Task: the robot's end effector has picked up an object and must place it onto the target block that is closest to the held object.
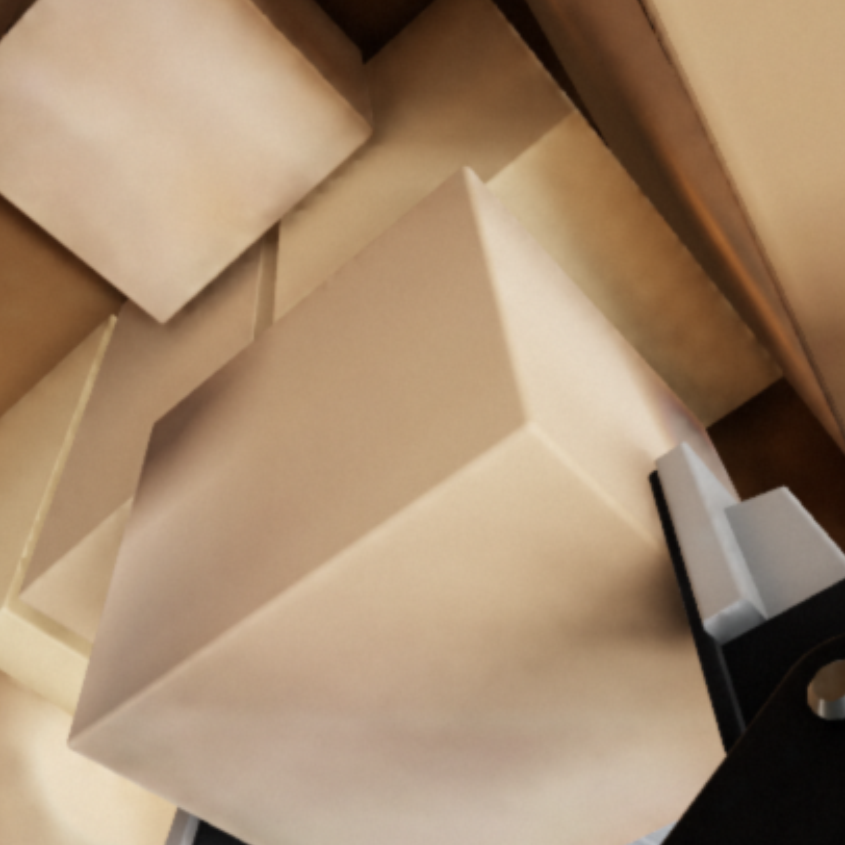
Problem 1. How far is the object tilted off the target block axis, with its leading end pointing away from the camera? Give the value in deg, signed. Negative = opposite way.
-2
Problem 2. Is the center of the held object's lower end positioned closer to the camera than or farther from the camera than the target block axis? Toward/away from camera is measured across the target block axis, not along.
farther
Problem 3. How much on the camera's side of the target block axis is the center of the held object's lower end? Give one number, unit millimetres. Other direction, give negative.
-3.2
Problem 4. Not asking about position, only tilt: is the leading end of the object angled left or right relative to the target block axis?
right
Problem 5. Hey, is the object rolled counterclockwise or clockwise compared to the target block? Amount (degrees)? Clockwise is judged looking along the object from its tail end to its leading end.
1° counterclockwise
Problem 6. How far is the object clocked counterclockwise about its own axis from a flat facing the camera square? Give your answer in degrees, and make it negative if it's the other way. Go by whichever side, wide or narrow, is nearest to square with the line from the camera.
35
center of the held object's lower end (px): (431, 423)
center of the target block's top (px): (531, 370)
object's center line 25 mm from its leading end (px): (445, 539)
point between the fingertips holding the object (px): (466, 635)
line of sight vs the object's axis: 37°
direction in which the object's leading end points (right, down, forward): [-0.04, -0.56, 0.83]
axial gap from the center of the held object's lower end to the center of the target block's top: 2.0 mm
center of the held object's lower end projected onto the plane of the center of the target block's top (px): (430, 416)
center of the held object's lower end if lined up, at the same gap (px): (534, 377)
